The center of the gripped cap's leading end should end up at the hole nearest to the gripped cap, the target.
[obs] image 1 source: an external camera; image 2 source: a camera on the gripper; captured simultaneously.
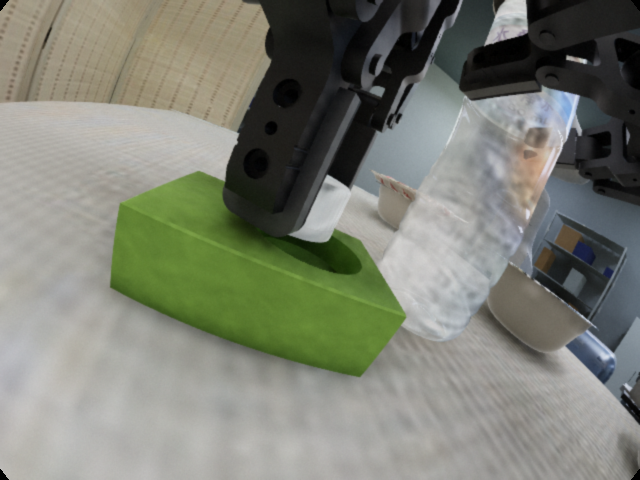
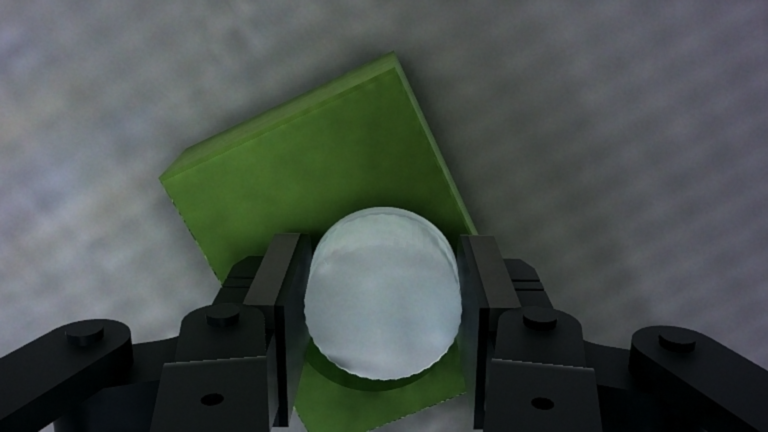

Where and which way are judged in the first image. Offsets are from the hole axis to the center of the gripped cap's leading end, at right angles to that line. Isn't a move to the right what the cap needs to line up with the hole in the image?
Yes

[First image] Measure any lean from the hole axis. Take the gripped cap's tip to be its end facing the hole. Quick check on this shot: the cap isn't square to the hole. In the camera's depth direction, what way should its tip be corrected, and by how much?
Toward the camera, 2°

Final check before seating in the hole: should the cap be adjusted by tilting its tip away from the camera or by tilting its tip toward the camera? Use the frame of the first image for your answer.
It should be adjusted by tilting its tip 2° toward the camera.

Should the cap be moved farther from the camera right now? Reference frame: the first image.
No

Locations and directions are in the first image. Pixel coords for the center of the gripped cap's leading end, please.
(285, 216)

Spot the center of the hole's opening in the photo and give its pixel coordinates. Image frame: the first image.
(308, 239)

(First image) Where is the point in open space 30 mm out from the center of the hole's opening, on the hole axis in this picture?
(354, 148)

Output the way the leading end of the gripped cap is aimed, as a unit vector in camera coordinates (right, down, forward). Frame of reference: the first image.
[-0.44, 0.84, 0.31]

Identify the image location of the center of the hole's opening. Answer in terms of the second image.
(373, 318)

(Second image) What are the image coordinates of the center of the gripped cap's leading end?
(383, 277)

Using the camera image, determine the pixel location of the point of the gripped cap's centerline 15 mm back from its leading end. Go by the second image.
(381, 310)

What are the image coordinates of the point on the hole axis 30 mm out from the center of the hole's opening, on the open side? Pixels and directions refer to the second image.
(371, 395)

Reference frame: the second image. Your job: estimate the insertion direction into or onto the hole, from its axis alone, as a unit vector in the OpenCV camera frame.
[0.00, -0.34, 0.94]

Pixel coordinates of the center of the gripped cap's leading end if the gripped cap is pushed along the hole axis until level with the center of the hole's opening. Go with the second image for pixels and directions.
(383, 272)

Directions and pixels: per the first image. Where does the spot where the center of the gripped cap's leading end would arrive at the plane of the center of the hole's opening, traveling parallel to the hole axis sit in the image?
(283, 221)

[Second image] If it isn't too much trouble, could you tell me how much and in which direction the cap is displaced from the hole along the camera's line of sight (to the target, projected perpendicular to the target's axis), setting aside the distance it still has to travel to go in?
10.5 mm toward the camera

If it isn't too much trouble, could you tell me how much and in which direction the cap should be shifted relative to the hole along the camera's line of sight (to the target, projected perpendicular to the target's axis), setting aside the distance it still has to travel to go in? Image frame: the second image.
10.5 mm away from the camera
